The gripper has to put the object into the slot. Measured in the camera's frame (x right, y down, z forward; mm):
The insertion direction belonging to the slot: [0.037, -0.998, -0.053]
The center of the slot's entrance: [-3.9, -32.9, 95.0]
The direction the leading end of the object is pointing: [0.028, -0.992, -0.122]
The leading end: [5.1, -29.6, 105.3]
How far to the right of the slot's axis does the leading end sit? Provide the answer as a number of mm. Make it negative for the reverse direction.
9.2
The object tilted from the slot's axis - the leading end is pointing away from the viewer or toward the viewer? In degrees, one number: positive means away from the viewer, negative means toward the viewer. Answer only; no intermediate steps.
-4.0
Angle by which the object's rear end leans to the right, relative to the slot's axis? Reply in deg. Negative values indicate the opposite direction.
0.5
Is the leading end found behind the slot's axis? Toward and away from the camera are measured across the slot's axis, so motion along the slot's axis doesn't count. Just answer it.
yes
